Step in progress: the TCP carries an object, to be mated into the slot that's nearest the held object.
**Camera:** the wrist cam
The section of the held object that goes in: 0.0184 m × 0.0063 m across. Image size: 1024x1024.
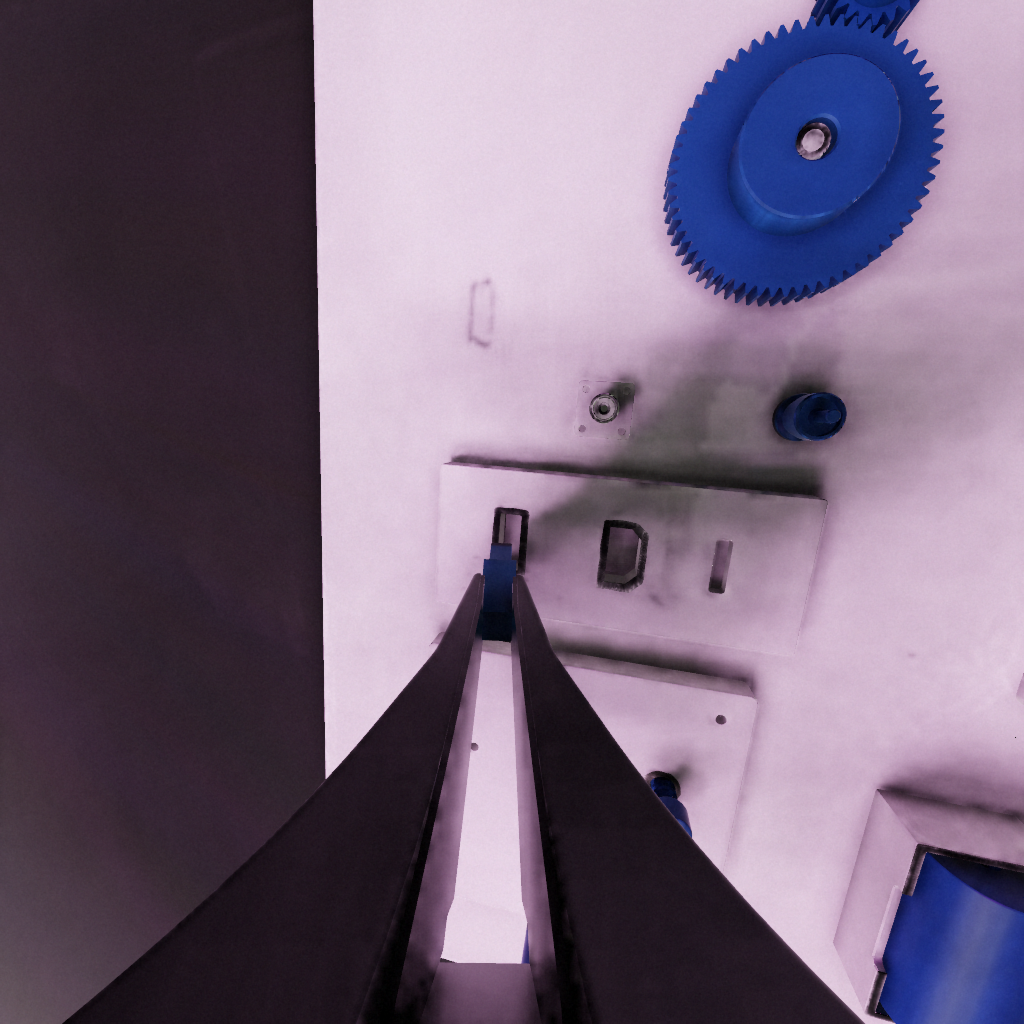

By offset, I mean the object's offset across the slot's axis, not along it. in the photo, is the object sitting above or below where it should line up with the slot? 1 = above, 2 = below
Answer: 2

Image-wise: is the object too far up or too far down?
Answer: Too far down

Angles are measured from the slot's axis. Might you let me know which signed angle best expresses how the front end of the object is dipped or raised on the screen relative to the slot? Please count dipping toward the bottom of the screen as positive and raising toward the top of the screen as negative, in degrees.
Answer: -16°

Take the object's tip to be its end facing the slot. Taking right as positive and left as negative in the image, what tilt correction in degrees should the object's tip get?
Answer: 10°

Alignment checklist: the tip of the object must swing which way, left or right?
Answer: right

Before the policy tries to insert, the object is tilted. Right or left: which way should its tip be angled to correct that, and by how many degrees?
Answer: Right, 10 degrees
